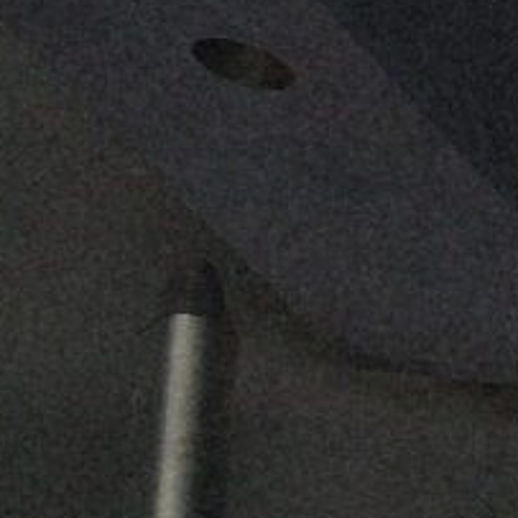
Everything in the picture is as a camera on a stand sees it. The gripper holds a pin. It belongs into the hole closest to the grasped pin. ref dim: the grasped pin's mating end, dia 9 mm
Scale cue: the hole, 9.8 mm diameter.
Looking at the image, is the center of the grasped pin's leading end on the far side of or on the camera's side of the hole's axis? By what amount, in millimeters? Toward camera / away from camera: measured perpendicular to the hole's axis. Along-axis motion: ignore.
Camera's side, 1 mm
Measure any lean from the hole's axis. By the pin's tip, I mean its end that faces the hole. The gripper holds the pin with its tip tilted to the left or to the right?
The tip is tilted to the left.
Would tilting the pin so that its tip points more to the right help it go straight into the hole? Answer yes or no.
yes
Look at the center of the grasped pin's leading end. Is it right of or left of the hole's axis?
Right
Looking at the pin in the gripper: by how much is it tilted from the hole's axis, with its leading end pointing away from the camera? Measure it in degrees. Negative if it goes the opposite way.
+12
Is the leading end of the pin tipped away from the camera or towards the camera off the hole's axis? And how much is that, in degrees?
Away, 12°
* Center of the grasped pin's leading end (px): (195, 266)
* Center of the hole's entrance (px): (243, 64)
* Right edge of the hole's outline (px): (294, 81)
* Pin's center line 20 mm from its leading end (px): (179, 459)
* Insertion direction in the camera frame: [0.31, -0.89, 0.34]
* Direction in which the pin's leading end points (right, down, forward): [0.08, -0.85, 0.52]
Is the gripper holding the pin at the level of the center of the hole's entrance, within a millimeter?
No
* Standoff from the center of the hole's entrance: 20 mm
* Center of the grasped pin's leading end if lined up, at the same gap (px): (174, 263)
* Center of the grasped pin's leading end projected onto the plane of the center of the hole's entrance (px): (264, 66)
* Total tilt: 17°
